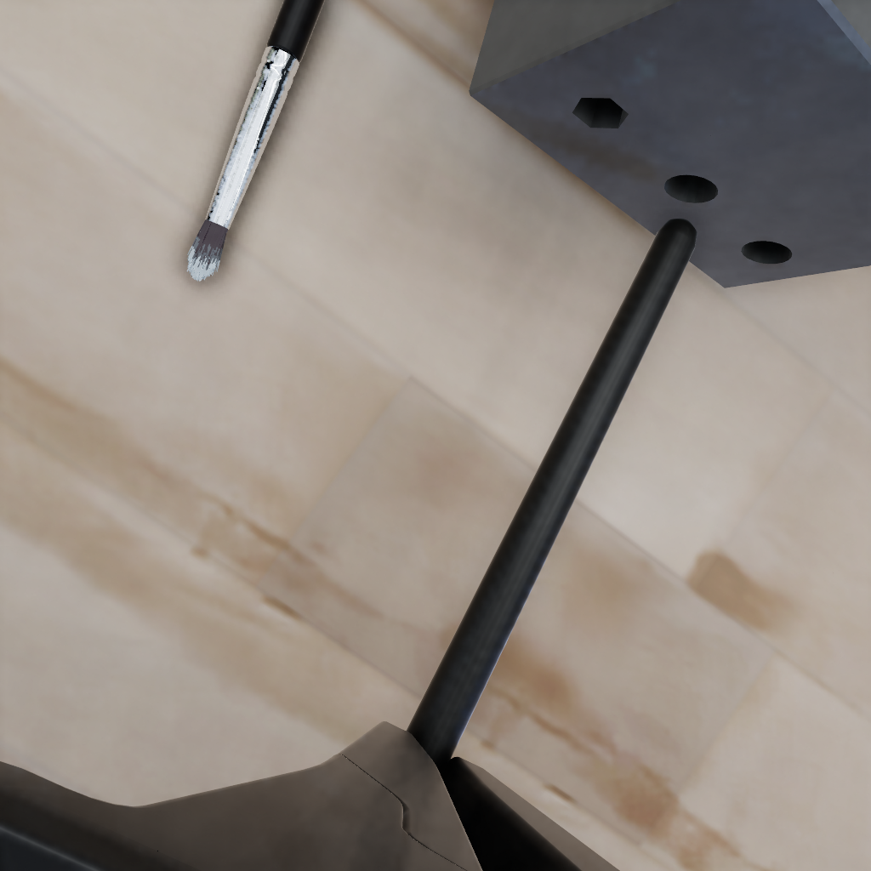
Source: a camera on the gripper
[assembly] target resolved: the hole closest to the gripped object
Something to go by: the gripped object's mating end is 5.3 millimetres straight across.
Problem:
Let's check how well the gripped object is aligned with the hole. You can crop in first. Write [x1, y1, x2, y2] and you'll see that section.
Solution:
[450, 130, 800, 480]
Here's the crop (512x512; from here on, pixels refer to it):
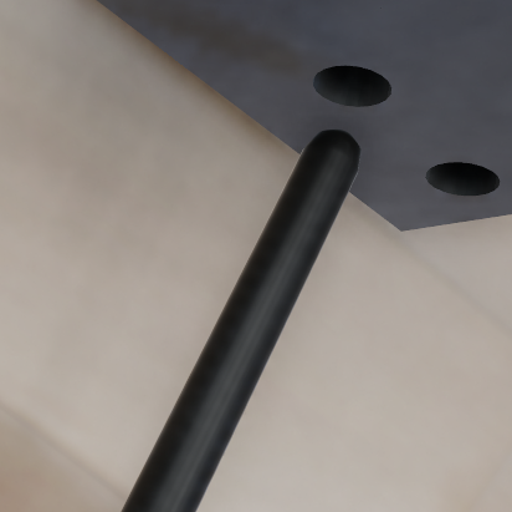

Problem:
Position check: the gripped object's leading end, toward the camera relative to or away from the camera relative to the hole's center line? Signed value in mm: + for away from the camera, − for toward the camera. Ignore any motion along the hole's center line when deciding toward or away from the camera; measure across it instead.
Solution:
-0.1

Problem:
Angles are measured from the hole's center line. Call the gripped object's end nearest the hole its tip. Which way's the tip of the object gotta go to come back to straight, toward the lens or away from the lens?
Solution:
Away

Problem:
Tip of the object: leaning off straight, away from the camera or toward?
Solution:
Toward

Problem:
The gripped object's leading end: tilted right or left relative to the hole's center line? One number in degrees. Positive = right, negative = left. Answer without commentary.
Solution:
12.9

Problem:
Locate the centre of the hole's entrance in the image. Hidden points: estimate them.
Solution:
x=351, y=86

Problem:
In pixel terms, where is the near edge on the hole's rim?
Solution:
x=356, y=66

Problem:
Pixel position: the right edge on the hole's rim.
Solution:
x=391, y=92

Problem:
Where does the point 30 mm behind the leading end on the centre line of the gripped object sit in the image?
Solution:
x=189, y=451

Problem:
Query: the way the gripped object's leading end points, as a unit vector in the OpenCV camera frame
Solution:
[0.45, -0.89, 0.10]

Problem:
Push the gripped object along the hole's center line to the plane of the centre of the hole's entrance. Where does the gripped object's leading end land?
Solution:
x=353, y=86
